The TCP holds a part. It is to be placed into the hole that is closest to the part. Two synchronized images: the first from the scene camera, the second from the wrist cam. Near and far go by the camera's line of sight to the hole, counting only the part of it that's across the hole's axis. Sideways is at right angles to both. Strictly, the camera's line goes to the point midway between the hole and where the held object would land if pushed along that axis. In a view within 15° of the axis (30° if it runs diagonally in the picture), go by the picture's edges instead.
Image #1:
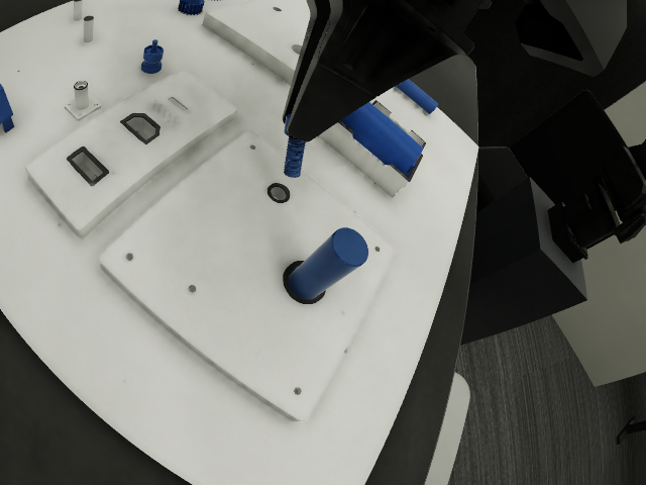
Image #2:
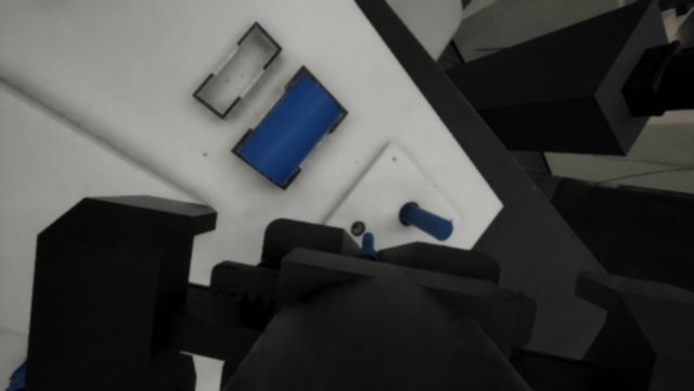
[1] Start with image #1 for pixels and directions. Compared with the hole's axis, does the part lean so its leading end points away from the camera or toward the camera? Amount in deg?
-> toward, 19 deg
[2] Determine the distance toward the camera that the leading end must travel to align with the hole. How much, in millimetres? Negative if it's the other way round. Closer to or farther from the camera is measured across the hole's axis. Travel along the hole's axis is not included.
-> -0.5
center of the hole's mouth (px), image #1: [278, 192]
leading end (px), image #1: [291, 174]
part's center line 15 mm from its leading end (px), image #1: [296, 145]
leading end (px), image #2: [368, 237]
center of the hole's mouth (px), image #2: [358, 228]
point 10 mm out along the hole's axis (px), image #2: [363, 233]
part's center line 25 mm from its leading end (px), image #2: [367, 258]
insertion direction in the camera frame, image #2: [-0.35, -0.23, 0.91]
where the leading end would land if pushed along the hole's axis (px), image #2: [358, 228]
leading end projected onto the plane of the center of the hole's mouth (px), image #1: [279, 194]
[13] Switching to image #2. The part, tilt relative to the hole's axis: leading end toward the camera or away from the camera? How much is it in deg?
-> away, 14 deg
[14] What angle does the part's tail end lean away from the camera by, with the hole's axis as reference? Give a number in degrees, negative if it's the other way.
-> -14
